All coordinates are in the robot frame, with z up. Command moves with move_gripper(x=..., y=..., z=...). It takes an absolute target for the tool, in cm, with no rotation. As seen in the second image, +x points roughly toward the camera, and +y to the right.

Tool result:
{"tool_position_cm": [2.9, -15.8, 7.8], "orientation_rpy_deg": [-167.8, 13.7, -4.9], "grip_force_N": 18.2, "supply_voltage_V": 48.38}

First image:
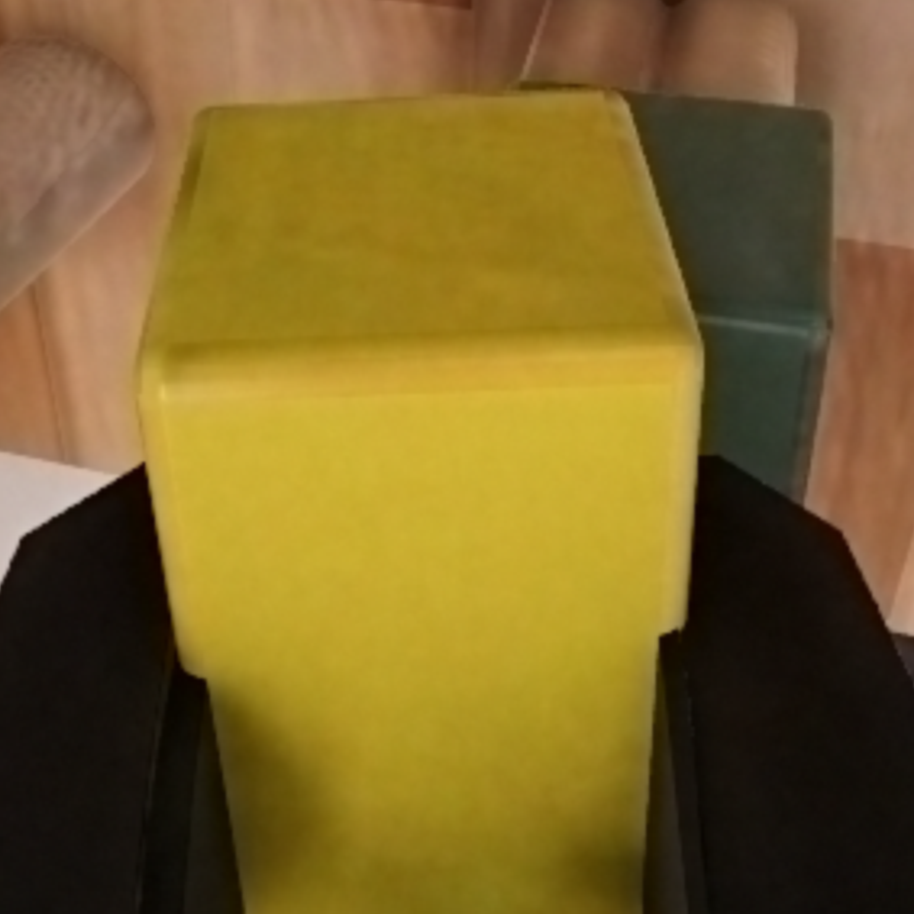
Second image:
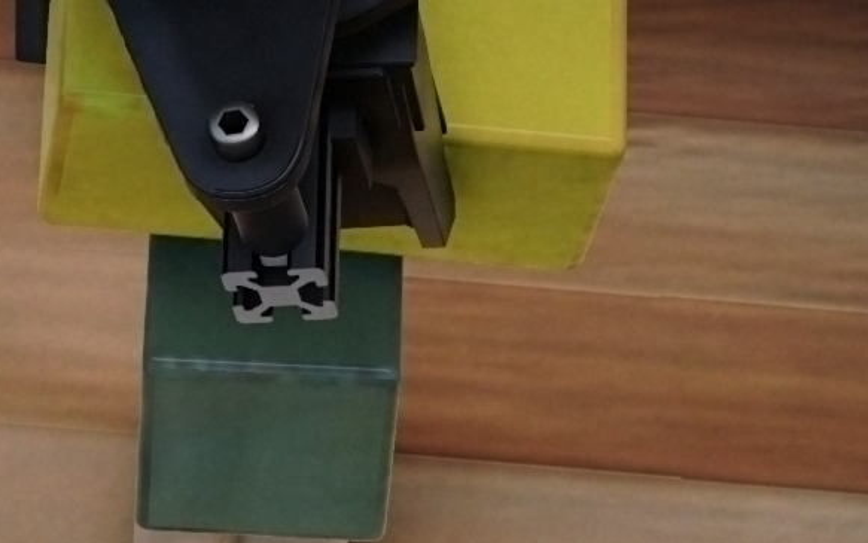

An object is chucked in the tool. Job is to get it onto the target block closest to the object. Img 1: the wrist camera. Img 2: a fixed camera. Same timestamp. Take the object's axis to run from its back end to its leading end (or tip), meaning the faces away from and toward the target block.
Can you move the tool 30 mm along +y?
move_gripper(x=2.9, y=-12.8, z=7.8)

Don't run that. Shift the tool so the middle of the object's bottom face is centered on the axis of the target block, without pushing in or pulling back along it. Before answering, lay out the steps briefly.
Now at [2.9, -15.8, 7.8]
Move by [1.4, -0.5, 0.0]
x: 2.9 + 1.4 = 4.3
y: -15.8 - 0.5 = -16.3
z: 7.8 + 0.0 = 7.8
Answer: move_gripper(x=4.3, y=-16.3, z=7.8)
